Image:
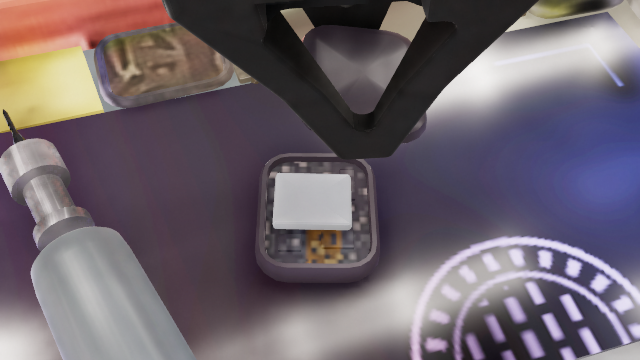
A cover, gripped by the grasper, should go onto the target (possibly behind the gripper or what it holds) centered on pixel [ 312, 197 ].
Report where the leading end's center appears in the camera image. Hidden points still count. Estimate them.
[360, 84]

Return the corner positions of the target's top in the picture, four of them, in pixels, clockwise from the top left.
[275, 170], [351, 172], [352, 226], [271, 224]

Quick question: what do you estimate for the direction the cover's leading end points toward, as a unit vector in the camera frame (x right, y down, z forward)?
[-0.13, 0.59, 0.80]

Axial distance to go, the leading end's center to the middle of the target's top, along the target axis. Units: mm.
34 mm

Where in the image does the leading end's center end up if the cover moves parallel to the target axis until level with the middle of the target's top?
[353, 158]

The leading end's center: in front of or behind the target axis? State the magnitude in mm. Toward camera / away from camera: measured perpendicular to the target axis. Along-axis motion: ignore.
16 mm behind

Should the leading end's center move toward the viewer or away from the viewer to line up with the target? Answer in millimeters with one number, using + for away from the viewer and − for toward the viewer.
-16

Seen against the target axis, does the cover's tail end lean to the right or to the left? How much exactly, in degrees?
6 degrees right

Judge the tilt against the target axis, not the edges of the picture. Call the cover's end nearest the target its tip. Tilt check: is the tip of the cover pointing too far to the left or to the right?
left

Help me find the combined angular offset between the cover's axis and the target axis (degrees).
6
